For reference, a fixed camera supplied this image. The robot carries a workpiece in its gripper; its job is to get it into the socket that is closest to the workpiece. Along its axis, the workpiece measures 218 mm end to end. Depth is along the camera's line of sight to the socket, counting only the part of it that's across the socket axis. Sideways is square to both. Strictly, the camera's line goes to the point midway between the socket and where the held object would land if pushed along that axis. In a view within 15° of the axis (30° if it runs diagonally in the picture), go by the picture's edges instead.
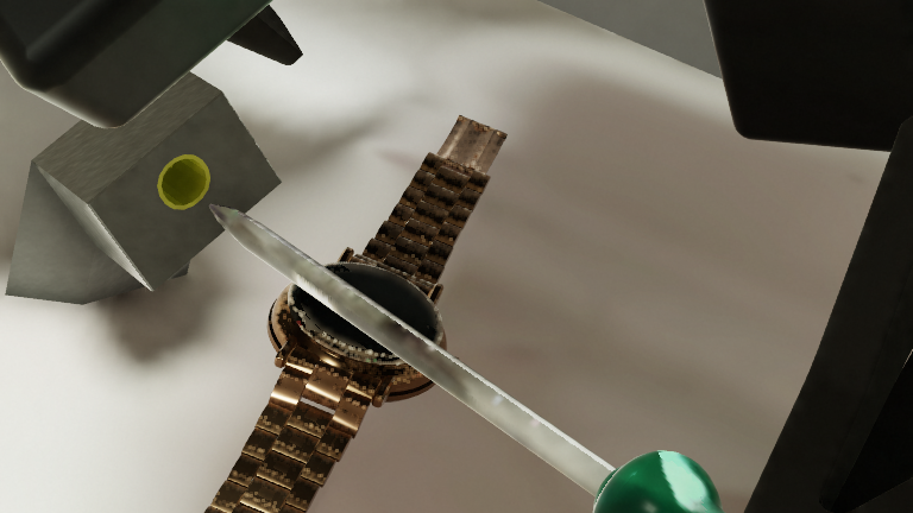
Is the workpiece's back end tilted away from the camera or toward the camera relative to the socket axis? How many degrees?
Away, 5.8 degrees
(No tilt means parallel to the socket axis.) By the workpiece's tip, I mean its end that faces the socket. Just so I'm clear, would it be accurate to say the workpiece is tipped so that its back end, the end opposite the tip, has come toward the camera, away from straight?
No
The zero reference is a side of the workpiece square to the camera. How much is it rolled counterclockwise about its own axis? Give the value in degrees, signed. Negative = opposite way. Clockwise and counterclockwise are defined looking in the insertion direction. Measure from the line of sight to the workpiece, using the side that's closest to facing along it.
-11.4
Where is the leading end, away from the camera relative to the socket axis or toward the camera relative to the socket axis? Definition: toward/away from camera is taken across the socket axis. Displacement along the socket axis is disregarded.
Toward
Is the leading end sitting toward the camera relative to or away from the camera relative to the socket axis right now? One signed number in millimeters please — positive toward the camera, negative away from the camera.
2
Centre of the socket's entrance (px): [184, 182]
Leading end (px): [210, 205]
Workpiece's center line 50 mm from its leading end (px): [360, 310]
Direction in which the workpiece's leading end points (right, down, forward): [-0.60, -0.38, 0.70]
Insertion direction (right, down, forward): [-0.54, -0.34, 0.77]
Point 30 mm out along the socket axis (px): [255, 232]
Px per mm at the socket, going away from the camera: 4.3
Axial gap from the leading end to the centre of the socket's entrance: 16 mm
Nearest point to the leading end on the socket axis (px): [220, 207]
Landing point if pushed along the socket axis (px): [174, 180]
